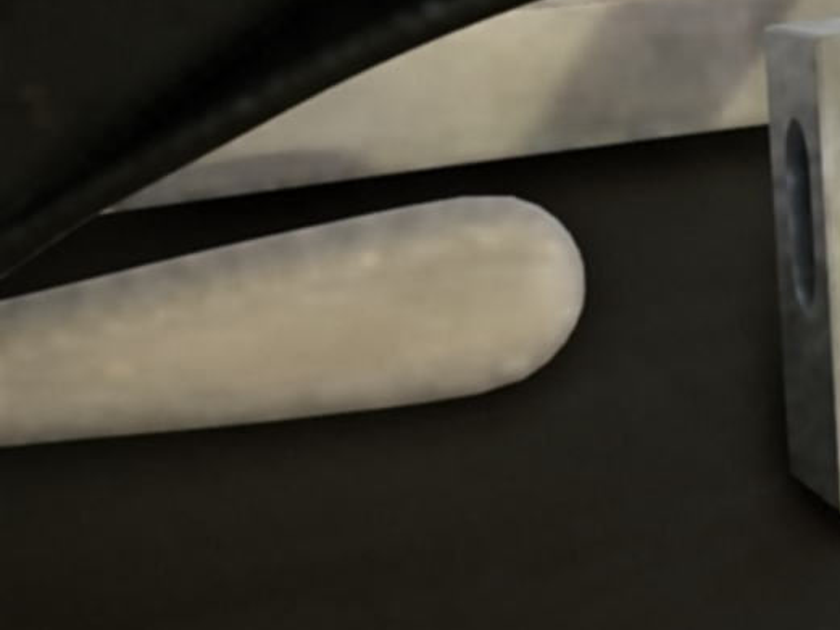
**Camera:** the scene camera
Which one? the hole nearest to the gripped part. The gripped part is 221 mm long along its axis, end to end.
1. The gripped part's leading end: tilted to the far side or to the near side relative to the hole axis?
Far side
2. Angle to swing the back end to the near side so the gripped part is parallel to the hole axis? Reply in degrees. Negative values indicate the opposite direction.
-2
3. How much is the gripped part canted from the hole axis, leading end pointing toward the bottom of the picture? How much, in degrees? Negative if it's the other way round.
1
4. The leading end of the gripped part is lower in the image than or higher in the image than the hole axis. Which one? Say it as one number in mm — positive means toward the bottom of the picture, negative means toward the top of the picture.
2.3
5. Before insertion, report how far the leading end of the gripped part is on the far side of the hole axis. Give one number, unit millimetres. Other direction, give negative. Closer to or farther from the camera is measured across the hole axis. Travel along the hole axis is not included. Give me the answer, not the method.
10.6
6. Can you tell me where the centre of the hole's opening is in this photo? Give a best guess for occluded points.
[800, 215]
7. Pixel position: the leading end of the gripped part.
[583, 276]
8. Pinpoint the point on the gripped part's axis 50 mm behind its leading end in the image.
[69, 365]
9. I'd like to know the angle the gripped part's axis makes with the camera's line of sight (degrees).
72°
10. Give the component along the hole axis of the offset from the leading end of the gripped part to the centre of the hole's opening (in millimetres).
22.0 mm
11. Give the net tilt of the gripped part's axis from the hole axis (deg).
2°
